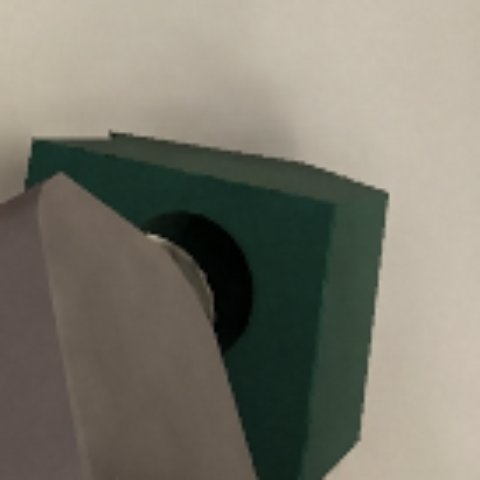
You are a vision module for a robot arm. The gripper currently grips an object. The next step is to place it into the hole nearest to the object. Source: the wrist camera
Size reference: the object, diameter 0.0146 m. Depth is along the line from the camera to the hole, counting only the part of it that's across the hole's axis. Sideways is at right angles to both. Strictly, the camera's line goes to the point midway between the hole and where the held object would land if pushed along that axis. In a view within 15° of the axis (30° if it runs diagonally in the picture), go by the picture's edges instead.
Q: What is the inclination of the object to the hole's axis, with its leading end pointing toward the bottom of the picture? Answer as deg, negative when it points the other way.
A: -5

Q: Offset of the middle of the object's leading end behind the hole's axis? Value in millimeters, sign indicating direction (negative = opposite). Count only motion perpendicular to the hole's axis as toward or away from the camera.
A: -4.4

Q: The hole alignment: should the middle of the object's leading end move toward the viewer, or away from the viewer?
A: Away
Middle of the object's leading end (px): [146, 306]
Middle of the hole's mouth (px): [182, 286]
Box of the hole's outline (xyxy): [115, 211, 253, 362]
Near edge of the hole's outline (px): [249, 264]
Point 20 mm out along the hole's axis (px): [119, 306]
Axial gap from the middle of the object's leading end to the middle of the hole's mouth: 23.7 mm
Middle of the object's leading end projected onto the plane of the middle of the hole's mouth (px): [218, 282]
